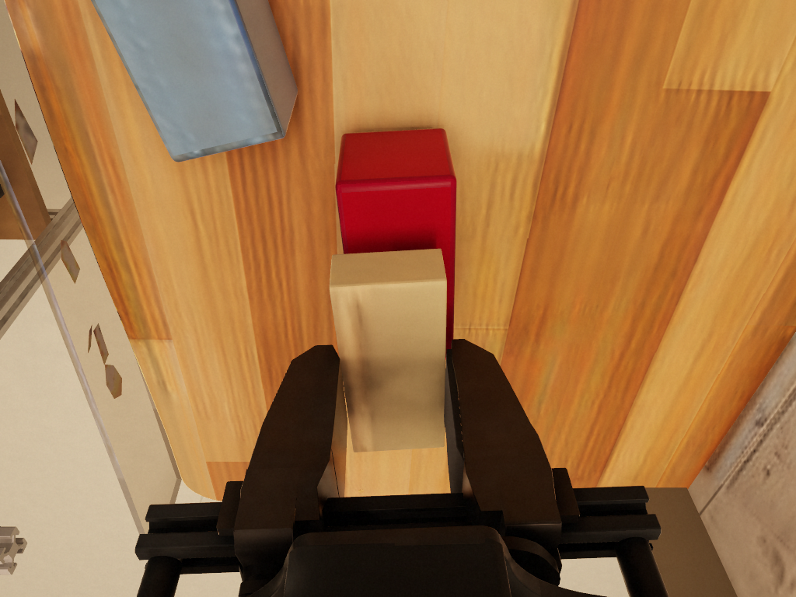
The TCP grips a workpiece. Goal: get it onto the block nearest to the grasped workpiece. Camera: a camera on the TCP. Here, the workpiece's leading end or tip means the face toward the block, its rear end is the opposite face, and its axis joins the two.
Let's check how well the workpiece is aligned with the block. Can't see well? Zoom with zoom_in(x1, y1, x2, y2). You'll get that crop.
zoom_in(210, 30, 630, 450)
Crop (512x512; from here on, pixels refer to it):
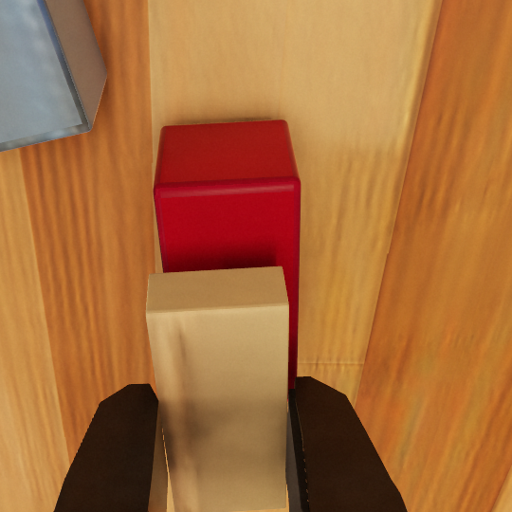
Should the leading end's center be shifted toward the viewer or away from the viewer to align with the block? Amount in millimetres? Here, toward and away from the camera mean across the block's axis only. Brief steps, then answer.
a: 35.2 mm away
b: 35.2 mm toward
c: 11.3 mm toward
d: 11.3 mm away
Leading end at (222, 381), block at (233, 309)
Gap along the axis ≈ 10.6 mm
Pushed straight on, it lands at (221, 349)
Its miss has a component of 39.1 px away from the viewer
Scale that way ≈ 3.47 px/mm
Offset = 39.1 / 3.47 = 11.3 mm
Answer: c
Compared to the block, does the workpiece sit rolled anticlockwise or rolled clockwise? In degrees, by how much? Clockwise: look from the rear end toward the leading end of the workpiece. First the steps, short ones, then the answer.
Across its leading end, its midline runs from (164, 385) to (281, 378)
Matched to the block, that would run from (164, 385) to (281, 378)
So it's rolled about 0°
Answer: 0 degrees
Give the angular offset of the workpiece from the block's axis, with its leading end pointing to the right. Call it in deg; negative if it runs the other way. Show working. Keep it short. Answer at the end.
Leading end at (222, 381)
10 mm back along its center line: (224, 415)
If it were straight, that would be at (223, 415)
The difference has a component of 0.8 px to the right
At about 4.87 px/mm, that's 0.8 / 4.87 = 0.2 mm
Its rear end leans asin(0.2 / 10) = 1° that way, so its leading end points to the left
Answer: -1
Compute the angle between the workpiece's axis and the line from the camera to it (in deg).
44 degrees
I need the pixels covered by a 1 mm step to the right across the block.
4.6
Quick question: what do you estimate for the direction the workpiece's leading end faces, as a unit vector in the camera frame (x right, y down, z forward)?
[-0.04, -0.63, 0.77]
